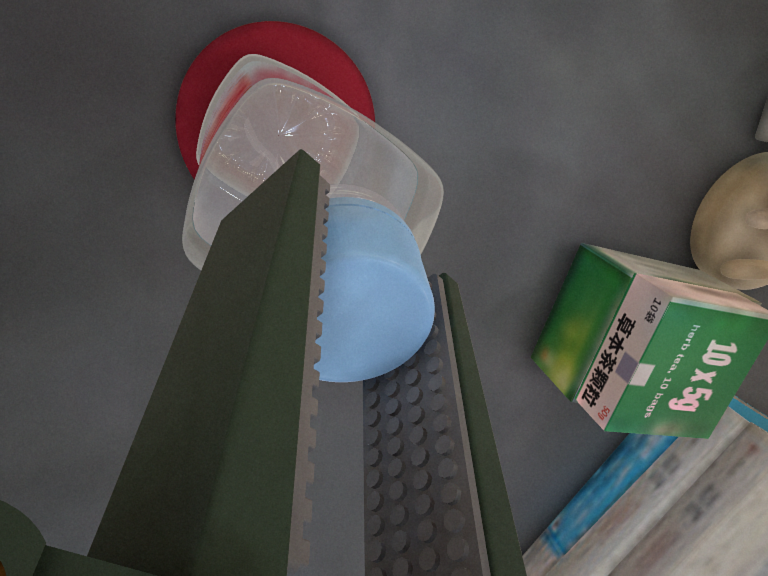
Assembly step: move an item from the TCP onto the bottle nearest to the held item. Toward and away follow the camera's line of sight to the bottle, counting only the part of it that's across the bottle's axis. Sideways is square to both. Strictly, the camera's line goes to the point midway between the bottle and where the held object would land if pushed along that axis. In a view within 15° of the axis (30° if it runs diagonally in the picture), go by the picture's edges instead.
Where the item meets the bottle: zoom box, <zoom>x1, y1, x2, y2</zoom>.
<zoom>100, 60, 440, 400</zoom>
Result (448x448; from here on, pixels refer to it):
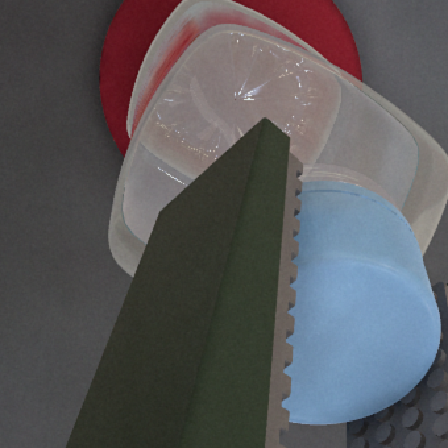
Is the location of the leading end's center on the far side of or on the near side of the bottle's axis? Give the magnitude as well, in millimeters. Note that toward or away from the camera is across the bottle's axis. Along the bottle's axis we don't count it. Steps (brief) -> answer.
Leading end at (318,269), bottle at (314,265)
Gap along the axis ≈ 7.3 mm
Pushed straight on, it lands at (310,252)
Its miss has a component of 13.7 px to the near side
Scale that way ≈ 5.58 px/mm
Offset = 13.7 / 5.58 = 2.5 mm
So: 2.5 mm to the near side
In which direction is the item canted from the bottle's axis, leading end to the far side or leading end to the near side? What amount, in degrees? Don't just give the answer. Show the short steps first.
Leading end at (318,269)
10 mm back along its center line: (324,309)
If it were straight, that would be at (331,296)
The difference has a component of 9.7 px to the far side
At about 6.16 px/mm, that's 9.7 / 6.16 = 1.6 mm
Its tail end leans asin(1.6 / 10) = 9° that way, so its leading end points to the near side
So: 9° to the near side
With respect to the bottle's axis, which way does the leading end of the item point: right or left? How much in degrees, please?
10° right
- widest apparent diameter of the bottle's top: 205 px
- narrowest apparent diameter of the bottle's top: 185 px
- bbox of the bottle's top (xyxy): [210, 164, 413, 353]
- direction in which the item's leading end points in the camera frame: [-0.15, -0.61, 0.78]
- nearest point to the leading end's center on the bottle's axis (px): (323,283)
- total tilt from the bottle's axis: 13°
